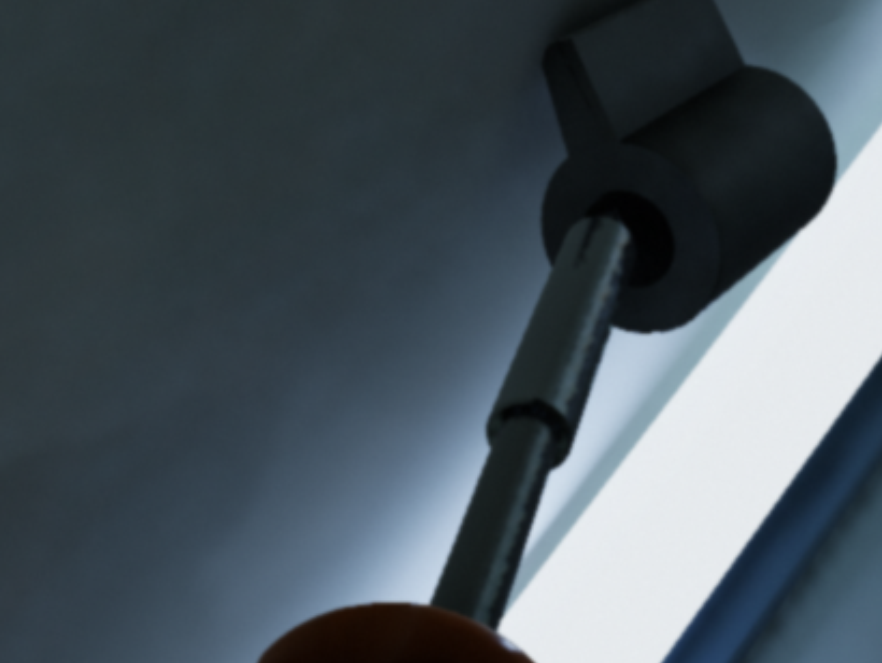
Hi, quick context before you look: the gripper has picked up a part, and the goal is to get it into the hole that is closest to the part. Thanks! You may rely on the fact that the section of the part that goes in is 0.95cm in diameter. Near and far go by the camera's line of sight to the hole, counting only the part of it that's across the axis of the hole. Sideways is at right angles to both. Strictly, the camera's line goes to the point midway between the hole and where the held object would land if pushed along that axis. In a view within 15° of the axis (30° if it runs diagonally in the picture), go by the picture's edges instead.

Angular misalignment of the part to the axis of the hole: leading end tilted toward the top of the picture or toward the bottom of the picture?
Up
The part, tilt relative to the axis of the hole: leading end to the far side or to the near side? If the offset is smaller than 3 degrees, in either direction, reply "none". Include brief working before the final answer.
Leading end at [614, 212]
50 mm back along its center line: [545, 403]
If it were straight, that would be at [402, 353]
The difference has a component of 73.2 px to the near side
At about 6.93 px/mm, that's 73.2 / 6.93 = 10.6 mm
Its tail end leans asin(10.6 / 50) = 12° that way, so its leading end points to the far side
Answer: Far side
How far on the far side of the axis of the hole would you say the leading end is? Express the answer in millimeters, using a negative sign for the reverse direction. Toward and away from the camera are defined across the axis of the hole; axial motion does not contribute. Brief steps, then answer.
Leading end at [614, 212], hole at [628, 239]
Gap along the axis ≈ 3.4 mm
Pushed straight in, it lands at [626, 204]
Its miss has a component of 17.9 px to the near side
Scale that way ≈ 6.12 px/mm
Offset = 17.9 / 6.12 = 2.9 mm
Answer: -2.9
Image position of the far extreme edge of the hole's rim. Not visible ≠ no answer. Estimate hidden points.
[593, 262]
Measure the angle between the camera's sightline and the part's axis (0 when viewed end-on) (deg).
26
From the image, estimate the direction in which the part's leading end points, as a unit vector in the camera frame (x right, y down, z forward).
[0.17, -0.39, 0.90]
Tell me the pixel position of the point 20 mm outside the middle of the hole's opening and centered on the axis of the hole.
[554, 290]
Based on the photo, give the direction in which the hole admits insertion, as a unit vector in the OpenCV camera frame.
[0.49, -0.29, 0.82]
